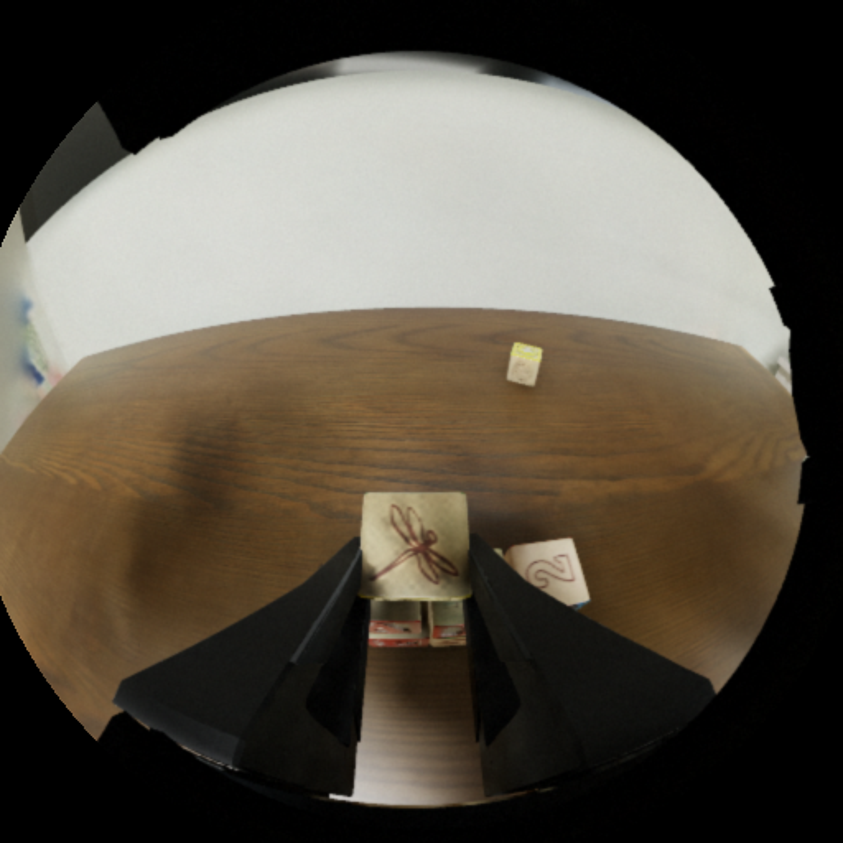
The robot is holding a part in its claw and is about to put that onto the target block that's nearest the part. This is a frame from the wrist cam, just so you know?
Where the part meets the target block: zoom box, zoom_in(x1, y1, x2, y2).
zoom_in(270, 390, 540, 660)
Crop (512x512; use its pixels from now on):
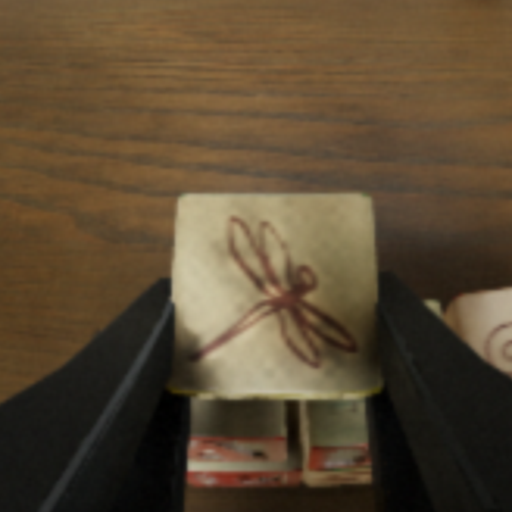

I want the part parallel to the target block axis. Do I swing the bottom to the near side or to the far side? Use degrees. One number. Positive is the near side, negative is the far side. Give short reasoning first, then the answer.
If it were straight, the part would be seen about 23° from end-on
It's seen about 9° from end-on
Its upper end leans 23 - 9 = 14° to the near side, so its bottom points to the far side
Answer: 14

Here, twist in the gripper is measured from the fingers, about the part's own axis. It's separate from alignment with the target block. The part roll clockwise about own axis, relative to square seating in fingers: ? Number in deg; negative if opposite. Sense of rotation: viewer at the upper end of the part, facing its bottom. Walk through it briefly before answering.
Across its bottom, its midline runs from (201, 321) to (357, 320)
Square in the fingers, that would run from (201, 322) to (357, 319)
So it's rolled about 1° clockwise
Answer: 1

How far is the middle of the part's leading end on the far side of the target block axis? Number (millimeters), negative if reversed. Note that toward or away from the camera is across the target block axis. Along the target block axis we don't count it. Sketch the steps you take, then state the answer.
Bottom at (279, 322), target block at (208, 366)
Gap along the axis ≈ 9.8 mm
Pushed straight on, it lands at (279, 340)
Its miss has a component of 14.1 px to the far side
Scale that way ≈ 4.56 px/mm
Offset = 14.1 / 4.56 = 3.1 mm
Answer: 3.1

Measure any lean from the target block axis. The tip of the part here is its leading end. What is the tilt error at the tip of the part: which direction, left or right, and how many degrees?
Right, 4°

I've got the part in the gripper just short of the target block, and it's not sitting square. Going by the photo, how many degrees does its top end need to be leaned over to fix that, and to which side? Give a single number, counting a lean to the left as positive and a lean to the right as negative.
-4°

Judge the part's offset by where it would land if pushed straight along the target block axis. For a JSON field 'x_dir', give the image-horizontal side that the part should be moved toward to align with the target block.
left

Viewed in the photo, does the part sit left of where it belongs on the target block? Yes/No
No

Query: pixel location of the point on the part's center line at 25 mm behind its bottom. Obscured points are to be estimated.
(274, 296)

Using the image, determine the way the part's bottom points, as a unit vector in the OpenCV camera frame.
[0.01, 0.56, 0.83]

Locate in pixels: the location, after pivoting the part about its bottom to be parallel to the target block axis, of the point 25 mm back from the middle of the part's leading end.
(277, 260)
